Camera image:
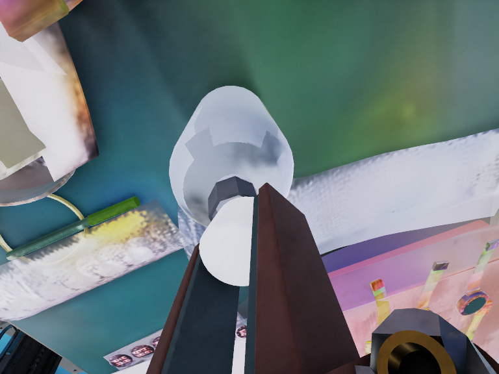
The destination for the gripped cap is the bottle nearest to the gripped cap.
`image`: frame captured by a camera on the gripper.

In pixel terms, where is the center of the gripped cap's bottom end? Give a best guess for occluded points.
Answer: (249, 227)
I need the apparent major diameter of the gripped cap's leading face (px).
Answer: 69 px
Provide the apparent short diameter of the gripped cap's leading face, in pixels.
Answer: 58 px
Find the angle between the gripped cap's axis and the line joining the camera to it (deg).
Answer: 33.7°
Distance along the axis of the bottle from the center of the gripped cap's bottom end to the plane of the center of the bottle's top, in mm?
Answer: 7 mm
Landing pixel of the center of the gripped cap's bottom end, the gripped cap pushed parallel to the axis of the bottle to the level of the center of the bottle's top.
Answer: (246, 217)
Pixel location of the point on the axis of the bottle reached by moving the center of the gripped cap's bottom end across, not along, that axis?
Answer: (238, 226)
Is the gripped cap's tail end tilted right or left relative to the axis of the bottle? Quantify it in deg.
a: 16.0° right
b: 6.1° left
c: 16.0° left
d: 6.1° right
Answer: c
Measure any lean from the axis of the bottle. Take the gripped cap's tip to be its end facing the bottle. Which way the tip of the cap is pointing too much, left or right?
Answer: It points too much to the right.
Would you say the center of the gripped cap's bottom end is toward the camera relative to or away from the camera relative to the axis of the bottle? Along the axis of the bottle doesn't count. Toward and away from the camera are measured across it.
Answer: away
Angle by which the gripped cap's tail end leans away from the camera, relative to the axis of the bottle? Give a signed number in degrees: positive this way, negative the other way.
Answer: -7.5
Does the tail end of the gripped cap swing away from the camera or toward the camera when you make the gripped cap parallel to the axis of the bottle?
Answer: away
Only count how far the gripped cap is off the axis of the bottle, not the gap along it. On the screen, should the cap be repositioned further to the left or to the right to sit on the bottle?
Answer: It should be repositioned further to the left.
